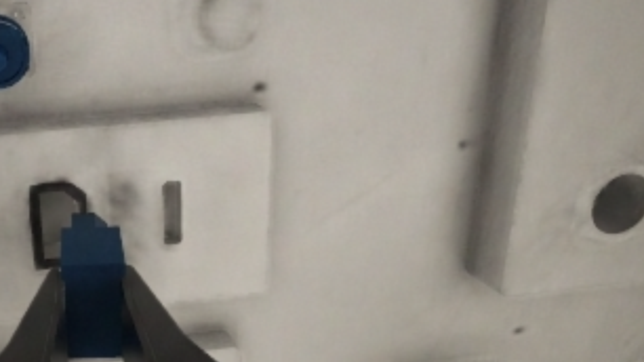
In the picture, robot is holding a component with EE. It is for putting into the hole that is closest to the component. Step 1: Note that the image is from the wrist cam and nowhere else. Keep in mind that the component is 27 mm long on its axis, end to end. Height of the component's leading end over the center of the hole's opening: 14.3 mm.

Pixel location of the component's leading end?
(90, 245)

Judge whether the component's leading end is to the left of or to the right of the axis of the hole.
Right

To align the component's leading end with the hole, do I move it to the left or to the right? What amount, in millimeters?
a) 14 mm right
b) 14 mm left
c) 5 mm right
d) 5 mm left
d

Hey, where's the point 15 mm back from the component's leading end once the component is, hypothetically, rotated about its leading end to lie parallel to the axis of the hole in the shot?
(100, 275)

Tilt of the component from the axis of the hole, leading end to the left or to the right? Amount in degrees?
7.6° right

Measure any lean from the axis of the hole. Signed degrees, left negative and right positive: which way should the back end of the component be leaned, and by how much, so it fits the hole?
+7.6°

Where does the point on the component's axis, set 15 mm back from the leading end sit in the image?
(92, 280)

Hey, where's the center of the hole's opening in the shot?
(60, 225)

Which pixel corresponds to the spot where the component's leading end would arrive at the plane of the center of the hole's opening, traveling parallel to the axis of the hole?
(81, 221)

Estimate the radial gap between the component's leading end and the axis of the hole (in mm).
5
